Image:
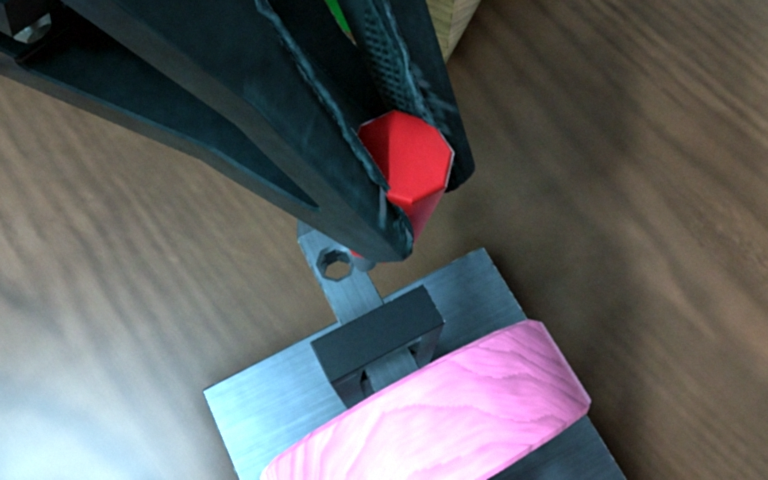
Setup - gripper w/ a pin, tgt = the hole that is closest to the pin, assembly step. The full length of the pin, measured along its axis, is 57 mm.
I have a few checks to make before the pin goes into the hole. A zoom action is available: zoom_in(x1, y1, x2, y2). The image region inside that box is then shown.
zoom_in(300, 190, 440, 330)
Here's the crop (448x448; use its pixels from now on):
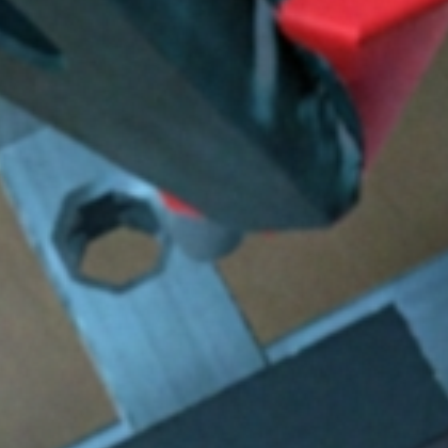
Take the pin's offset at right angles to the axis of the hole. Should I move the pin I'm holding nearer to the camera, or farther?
I should move it farther.
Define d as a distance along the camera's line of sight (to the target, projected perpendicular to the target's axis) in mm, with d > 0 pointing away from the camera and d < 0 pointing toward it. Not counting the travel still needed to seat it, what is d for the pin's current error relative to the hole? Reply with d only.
-3.1
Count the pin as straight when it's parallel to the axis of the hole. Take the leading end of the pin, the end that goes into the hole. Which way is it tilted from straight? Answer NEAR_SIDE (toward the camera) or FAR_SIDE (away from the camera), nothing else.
FAR_SIDE
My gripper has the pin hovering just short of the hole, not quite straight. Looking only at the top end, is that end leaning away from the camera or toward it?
Toward the camera.
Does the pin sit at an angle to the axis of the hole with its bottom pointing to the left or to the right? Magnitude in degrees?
left, 8°
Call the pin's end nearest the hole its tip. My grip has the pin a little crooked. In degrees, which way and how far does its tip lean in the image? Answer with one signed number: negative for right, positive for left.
8°
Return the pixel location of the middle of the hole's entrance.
[115, 233]
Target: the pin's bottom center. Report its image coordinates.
[198, 247]
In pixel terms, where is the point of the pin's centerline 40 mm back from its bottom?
[278, 28]
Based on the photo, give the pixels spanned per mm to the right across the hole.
13.5
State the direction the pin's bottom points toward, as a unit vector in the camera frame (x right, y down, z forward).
[-0.14, 0.34, 0.93]
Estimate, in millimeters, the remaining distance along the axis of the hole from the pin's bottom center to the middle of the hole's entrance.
2.3 mm
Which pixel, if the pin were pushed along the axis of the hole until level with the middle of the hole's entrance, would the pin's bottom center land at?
[199, 257]
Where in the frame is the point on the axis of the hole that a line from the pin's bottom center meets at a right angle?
[112, 223]
